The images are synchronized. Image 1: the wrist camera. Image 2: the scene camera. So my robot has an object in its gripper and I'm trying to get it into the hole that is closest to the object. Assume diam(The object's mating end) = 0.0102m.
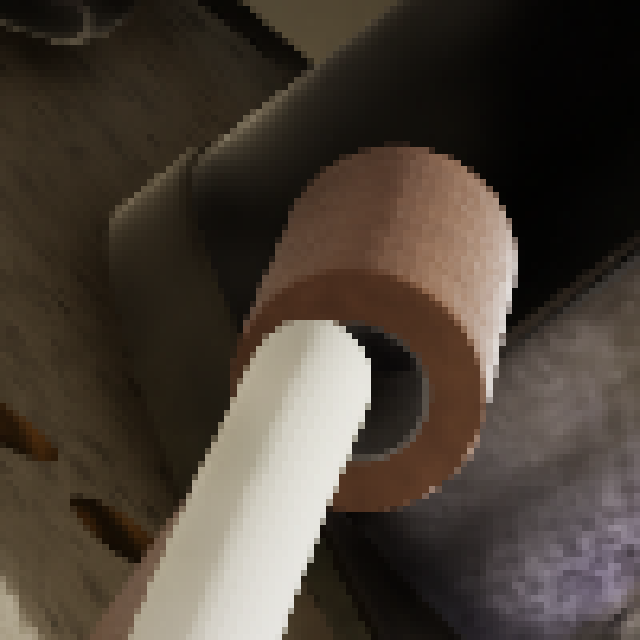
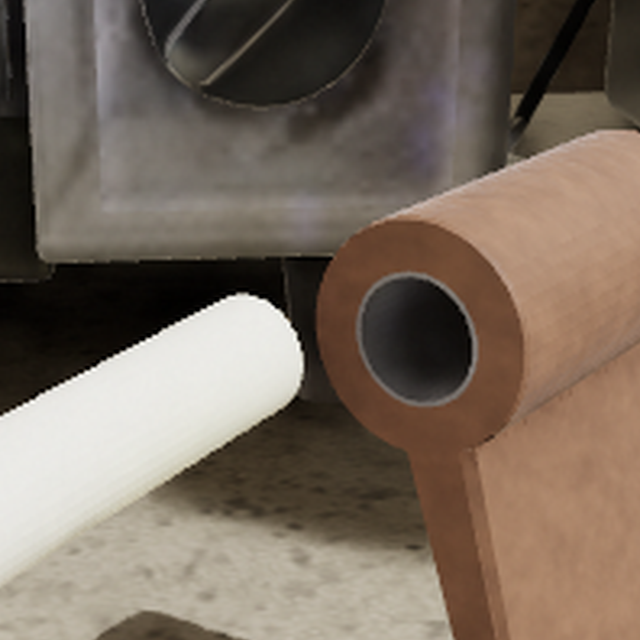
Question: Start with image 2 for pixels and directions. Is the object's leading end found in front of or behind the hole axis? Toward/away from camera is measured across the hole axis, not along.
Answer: behind

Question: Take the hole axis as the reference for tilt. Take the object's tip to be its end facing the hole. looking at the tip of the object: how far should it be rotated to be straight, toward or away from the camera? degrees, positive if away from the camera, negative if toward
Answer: +3°

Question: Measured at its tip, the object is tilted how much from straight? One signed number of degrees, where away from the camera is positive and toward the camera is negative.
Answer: -3°

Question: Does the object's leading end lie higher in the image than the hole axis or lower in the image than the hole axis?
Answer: higher

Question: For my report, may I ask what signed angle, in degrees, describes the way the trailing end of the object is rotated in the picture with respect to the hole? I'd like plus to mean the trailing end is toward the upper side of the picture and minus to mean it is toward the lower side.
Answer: -3°
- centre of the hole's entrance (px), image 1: (357, 392)
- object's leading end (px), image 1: (315, 371)
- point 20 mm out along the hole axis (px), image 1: (333, 470)
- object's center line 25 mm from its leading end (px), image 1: (260, 482)
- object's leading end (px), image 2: (265, 346)
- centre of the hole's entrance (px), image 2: (415, 340)
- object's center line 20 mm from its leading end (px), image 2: (104, 437)
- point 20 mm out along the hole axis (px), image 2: (281, 410)
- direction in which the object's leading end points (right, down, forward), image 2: [0.64, -0.42, 0.65]
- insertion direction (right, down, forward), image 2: [0.63, -0.36, 0.69]
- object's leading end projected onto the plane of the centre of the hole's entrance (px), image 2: (357, 302)
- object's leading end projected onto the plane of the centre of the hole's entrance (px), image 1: (332, 321)

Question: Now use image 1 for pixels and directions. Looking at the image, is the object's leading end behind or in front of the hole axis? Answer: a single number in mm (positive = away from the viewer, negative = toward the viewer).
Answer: -5.3

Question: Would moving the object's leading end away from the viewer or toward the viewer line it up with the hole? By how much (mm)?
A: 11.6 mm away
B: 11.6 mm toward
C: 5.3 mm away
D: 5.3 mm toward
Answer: C
